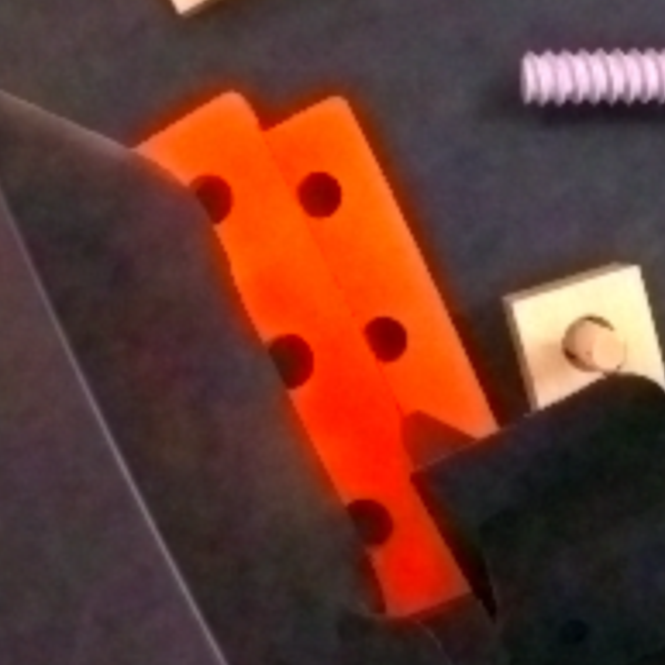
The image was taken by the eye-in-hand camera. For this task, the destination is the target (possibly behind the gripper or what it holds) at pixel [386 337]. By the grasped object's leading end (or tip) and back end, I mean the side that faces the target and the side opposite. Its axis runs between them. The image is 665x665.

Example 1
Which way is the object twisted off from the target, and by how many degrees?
Counterclockwise, 2°
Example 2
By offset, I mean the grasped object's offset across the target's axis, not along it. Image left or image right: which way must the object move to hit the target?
Image right
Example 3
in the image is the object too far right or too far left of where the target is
too far left
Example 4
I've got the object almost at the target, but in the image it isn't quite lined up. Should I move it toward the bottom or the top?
top
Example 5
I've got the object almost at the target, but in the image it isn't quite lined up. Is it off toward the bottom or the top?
bottom
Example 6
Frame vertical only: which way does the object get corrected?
Toward the top
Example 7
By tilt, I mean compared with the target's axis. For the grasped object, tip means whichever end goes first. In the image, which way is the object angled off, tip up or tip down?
Tip down
